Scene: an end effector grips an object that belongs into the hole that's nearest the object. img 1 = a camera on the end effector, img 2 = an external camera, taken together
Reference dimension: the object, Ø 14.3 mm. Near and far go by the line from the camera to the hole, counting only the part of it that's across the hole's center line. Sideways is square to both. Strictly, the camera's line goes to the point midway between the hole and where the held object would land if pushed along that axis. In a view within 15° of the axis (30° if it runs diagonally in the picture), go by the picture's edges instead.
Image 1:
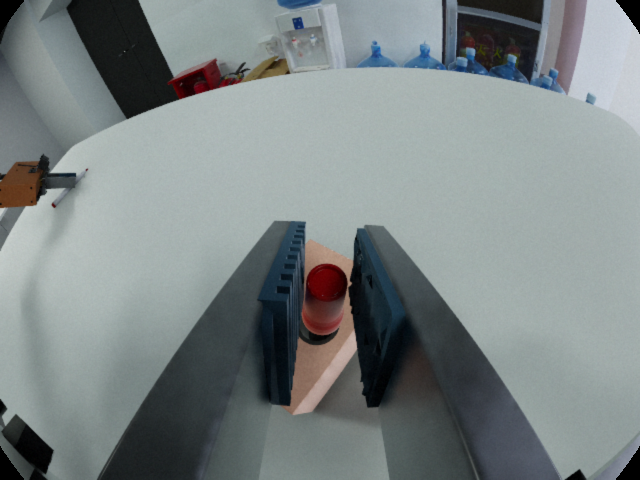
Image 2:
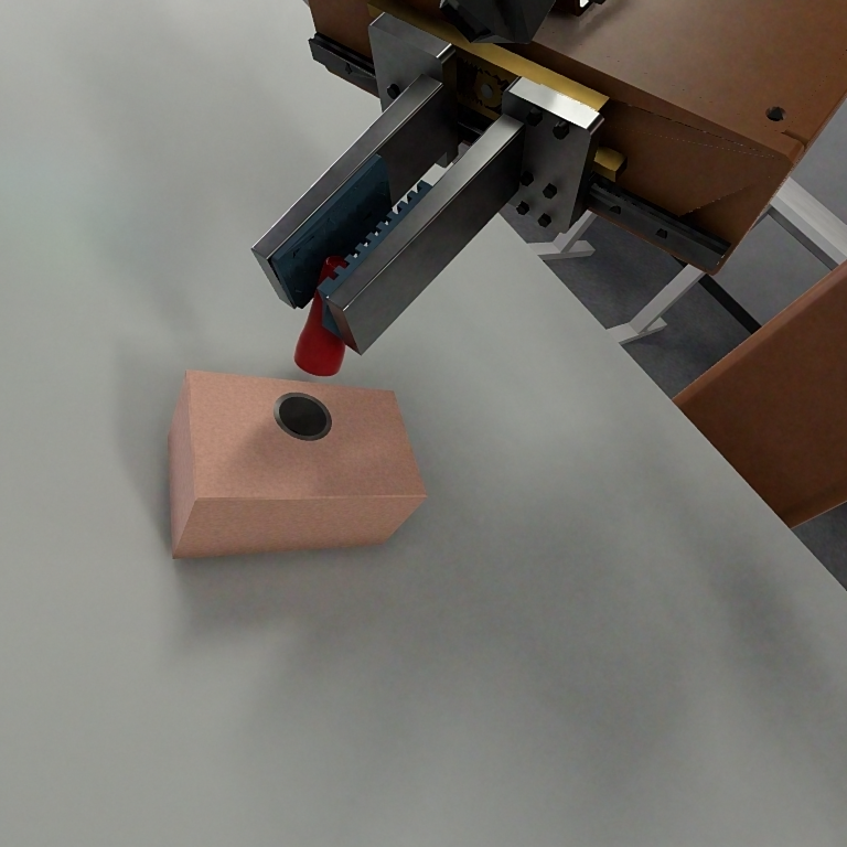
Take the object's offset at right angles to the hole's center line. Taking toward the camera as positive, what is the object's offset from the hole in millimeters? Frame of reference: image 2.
-5 mm
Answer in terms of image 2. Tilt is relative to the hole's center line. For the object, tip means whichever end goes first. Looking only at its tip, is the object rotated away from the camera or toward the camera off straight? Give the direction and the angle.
Toward the camera, 8°
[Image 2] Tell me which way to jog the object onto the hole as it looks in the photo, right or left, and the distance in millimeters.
Right, 4 millimeters
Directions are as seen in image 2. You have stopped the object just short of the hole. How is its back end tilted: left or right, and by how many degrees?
Left, 10°
